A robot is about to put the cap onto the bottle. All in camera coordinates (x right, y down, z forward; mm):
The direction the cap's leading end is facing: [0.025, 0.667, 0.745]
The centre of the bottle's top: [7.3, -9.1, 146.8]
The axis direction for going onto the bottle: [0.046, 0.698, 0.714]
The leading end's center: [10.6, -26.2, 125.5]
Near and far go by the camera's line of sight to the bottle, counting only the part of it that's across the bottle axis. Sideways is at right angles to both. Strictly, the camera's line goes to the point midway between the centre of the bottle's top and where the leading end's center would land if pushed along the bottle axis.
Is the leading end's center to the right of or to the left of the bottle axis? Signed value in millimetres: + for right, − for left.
4.7
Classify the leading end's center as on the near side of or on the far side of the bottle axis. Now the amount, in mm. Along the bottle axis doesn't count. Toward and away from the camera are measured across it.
2.5 mm to the near side
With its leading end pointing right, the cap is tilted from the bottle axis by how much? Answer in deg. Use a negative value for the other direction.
-1
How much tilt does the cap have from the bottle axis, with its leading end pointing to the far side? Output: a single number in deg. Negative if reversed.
2
